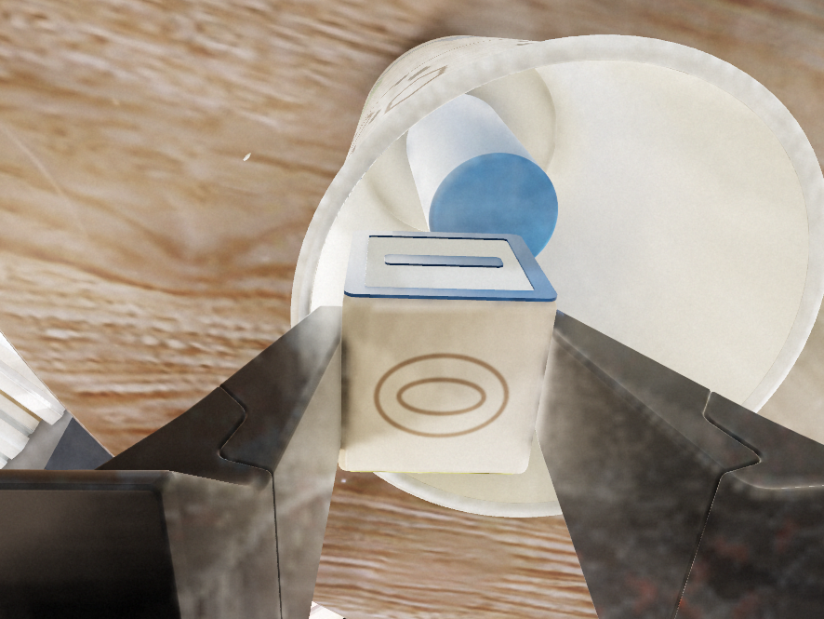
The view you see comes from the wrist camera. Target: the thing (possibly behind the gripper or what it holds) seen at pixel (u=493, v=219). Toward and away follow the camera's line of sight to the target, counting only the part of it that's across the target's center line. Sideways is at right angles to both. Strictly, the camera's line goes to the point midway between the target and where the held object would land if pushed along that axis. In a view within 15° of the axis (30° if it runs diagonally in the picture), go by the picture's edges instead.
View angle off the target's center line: 25°
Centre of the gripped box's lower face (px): (429, 310)
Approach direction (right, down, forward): [-0.05, -0.48, 0.87]
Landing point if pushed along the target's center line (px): (412, 237)
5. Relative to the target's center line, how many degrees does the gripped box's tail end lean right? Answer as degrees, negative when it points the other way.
-1
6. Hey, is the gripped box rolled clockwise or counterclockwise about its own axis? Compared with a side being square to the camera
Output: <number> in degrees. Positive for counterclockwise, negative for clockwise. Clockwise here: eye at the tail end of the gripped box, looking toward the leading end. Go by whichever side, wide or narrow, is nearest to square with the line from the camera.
-14
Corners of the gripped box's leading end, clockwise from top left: (352, 226), (520, 233), (497, 384), (347, 379)
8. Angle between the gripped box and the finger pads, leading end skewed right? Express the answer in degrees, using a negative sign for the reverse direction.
0
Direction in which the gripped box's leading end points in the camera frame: [-0.02, -0.44, 0.90]
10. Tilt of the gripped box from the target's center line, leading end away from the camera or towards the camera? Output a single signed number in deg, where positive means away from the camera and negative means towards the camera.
3
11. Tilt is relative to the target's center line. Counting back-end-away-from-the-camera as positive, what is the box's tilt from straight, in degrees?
-3 degrees
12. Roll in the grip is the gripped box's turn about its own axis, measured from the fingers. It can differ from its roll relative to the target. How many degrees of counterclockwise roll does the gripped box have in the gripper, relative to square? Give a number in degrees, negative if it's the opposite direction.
-1
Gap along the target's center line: 33 mm
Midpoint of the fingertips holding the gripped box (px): (423, 337)
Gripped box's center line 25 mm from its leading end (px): (443, 385)
